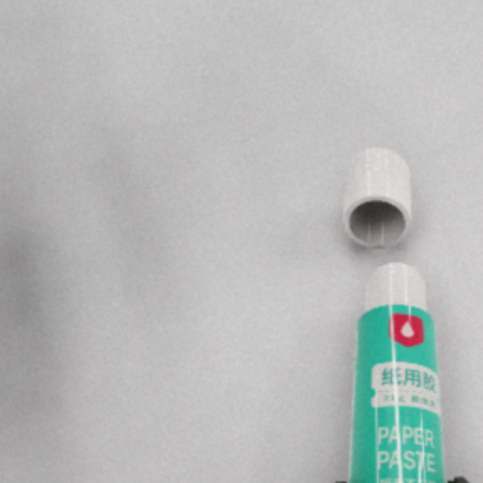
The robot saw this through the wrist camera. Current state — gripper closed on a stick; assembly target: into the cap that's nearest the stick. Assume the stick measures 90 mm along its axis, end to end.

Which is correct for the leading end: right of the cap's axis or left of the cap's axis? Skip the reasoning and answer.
Right

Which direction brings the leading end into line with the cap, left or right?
Left

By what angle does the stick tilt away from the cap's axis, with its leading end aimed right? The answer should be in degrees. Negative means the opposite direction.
0

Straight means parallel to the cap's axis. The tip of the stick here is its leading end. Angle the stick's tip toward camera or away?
toward

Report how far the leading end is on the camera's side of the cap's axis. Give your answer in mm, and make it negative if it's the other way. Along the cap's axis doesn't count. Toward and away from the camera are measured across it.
2.4

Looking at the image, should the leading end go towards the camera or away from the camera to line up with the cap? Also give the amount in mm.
Away, 2.4 mm
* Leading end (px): (395, 281)
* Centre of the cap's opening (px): (377, 224)
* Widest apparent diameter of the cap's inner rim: 57 px
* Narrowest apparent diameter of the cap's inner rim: 44 px
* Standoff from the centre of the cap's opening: 28.0 mm
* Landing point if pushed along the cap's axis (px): (395, 219)
